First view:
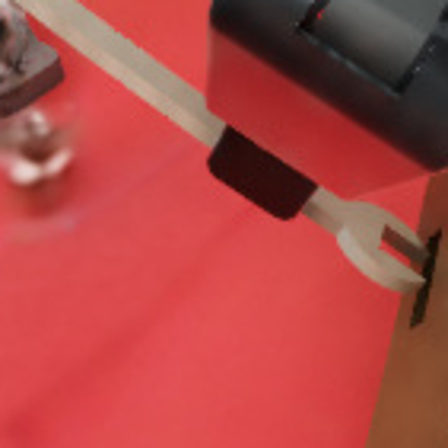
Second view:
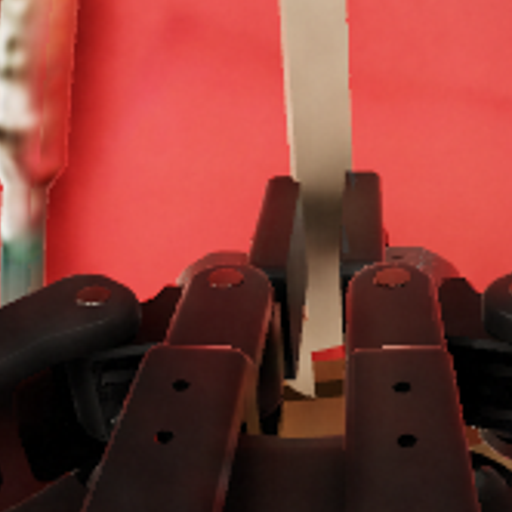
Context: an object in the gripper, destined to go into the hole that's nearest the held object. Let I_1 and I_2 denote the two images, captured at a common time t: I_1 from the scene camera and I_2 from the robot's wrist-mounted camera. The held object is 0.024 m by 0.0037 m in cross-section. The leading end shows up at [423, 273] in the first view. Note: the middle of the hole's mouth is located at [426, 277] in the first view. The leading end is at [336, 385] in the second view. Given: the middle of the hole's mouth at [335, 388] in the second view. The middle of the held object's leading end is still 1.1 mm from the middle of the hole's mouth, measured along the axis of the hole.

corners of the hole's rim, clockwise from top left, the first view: [428, 238], [442, 227], [423, 321], [408, 331]
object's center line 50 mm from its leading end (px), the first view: [234, 141]
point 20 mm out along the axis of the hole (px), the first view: [350, 234]
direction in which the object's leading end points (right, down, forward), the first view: [0.81, 0.58, 0.03]
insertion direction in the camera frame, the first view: [0.83, 0.53, 0.16]
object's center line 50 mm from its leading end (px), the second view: [322, 186]
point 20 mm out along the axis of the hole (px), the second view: [316, 319]
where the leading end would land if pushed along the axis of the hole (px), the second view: [337, 389]
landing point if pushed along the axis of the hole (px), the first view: [427, 275]

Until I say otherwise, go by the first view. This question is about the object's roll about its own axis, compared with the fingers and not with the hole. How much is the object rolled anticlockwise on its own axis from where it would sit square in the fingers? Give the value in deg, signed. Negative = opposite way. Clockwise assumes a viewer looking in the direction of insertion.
22

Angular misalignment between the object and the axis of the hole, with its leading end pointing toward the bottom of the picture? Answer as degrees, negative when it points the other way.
5

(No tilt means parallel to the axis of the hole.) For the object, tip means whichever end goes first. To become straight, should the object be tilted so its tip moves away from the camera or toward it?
It should be tilted so its tip moves away from the camera.

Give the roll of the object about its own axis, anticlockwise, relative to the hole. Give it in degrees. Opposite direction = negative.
22
